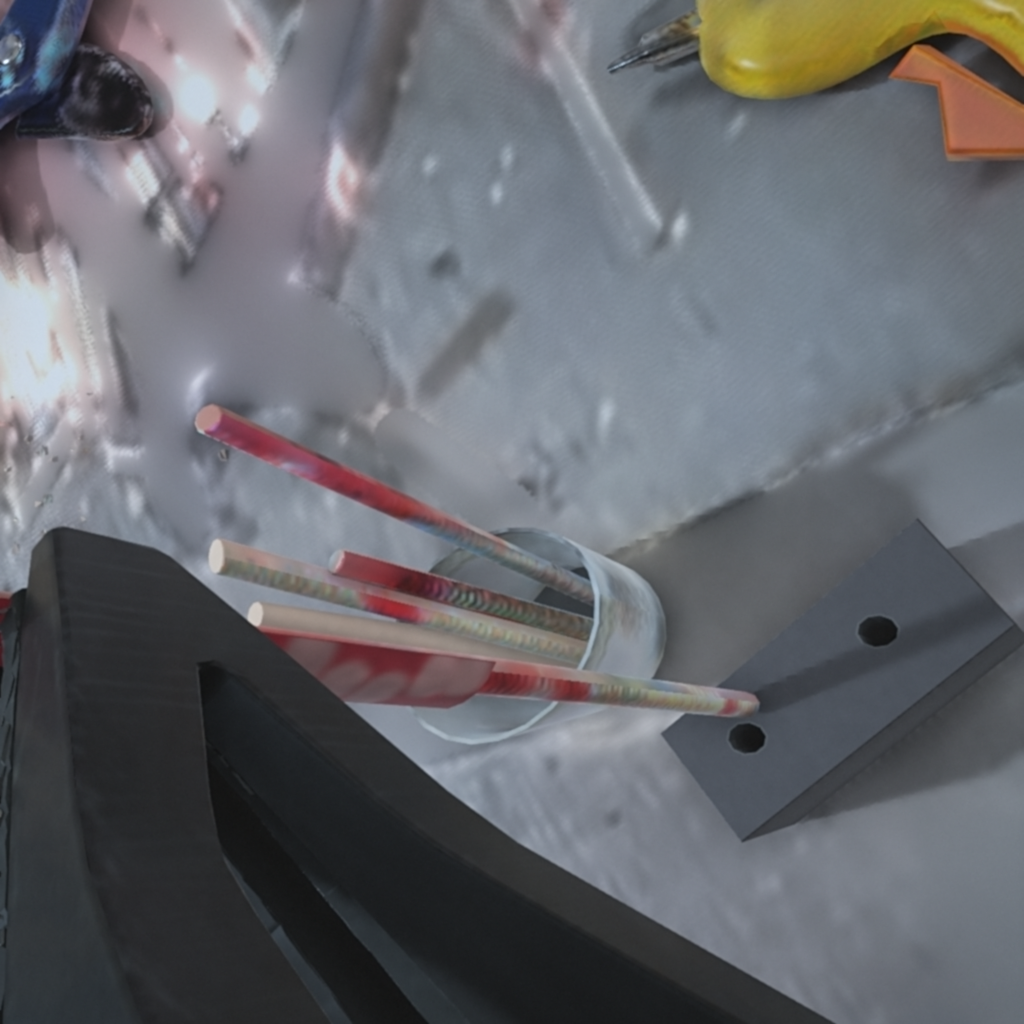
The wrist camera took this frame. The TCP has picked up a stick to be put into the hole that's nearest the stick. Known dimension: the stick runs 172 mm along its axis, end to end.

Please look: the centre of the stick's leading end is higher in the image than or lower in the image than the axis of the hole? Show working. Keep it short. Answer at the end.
Leading end at (745, 705), hole at (746, 738)
Gap along the axis ≈ 2.8 mm
Pushed straight in, it lands at (749, 705)
Its miss has a component of 33.0 px up in the image
Scale that way ≈ 5.77 px/mm
Offset = 33.0 / 5.77 = 5.7 mm
So: Higher

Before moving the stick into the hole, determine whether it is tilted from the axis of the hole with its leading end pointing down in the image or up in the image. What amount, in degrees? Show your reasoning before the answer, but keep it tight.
Leading end at (745, 705)
50 mm back along its center line: (613, 690)
If it were straight, that would be at (652, 700)
The difference has a component of 10.7 px up in the image
At about 7.28 px/mm, that's 10.7 / 7.28 = 1.5 mm
Its rear end leans asin(1.5 / 50) = 2° that way, so its leading end points down in the image
So: Down, 2°

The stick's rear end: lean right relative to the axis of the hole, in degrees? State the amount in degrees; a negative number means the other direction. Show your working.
Leading end at (745, 705)
50 mm back along its center line: (613, 690)
If it were straight, that would be at (652, 700)
The difference has a component of 39.9 px left
At about 6.81 px/mm, that's 39.9 / 6.81 = 5.9 mm
Its rear end leans asin(5.9 / 50) = 7° that way, so its leading end points right
So: -7
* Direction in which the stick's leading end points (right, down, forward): [0.53, 0.17, 0.83]
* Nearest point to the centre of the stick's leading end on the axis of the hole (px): (742, 738)
